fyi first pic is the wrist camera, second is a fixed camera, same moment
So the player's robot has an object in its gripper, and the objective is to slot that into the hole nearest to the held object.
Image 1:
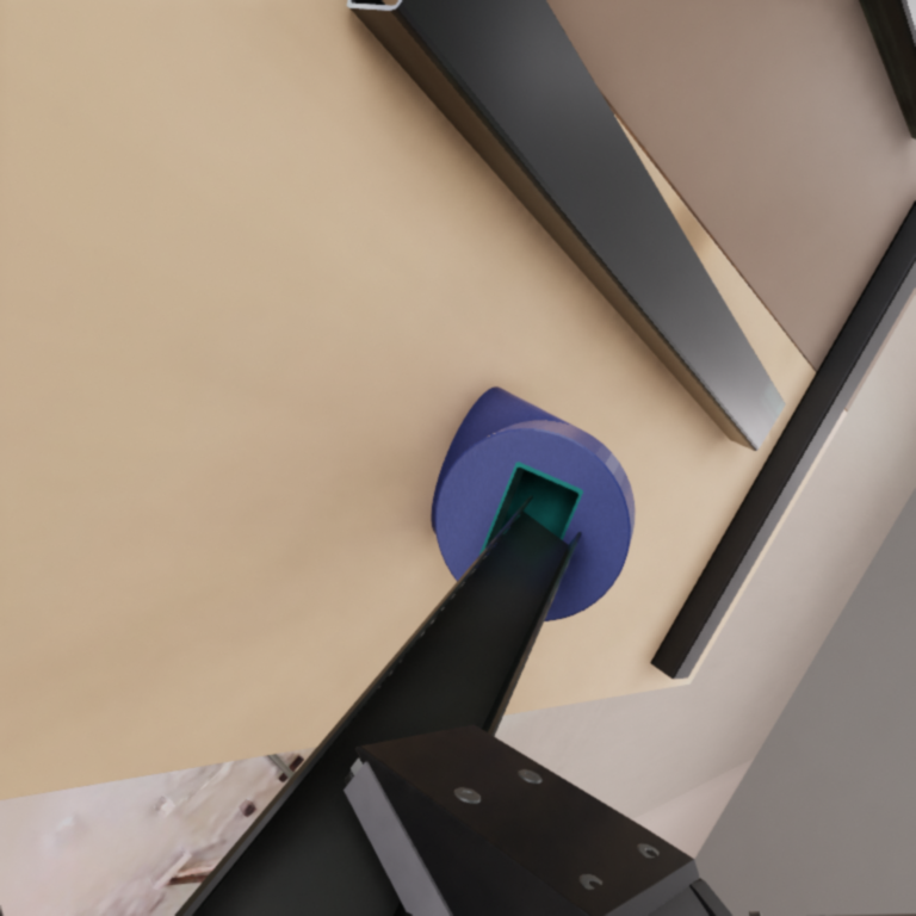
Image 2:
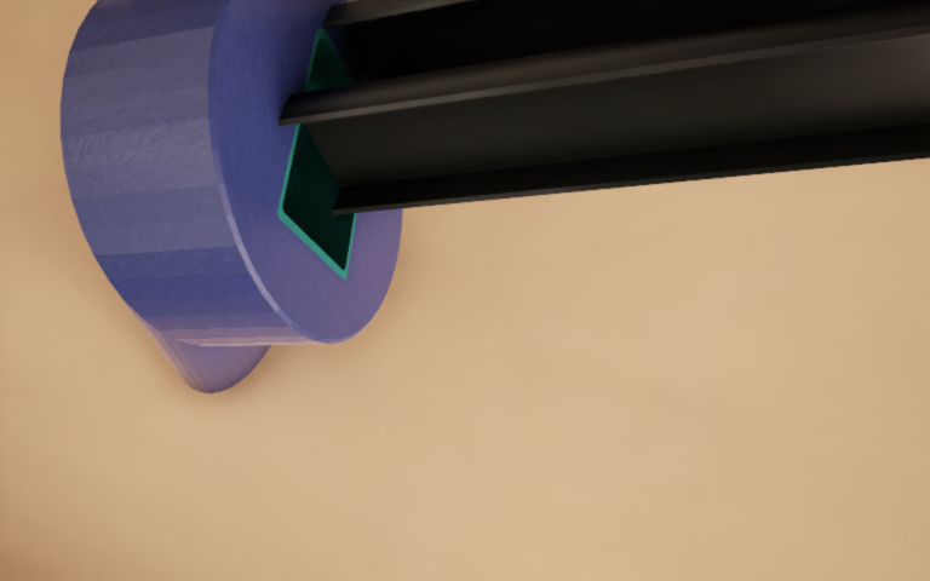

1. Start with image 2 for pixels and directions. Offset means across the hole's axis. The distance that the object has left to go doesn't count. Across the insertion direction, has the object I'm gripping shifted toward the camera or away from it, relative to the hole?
It has shifted away from the camera.
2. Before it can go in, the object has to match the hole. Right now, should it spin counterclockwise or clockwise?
counterclockwise
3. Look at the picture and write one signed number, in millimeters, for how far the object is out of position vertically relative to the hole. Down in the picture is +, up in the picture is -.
-9.1 mm
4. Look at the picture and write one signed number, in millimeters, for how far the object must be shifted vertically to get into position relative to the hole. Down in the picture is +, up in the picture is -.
+9.1 mm
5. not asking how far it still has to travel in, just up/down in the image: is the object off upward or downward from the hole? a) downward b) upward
b
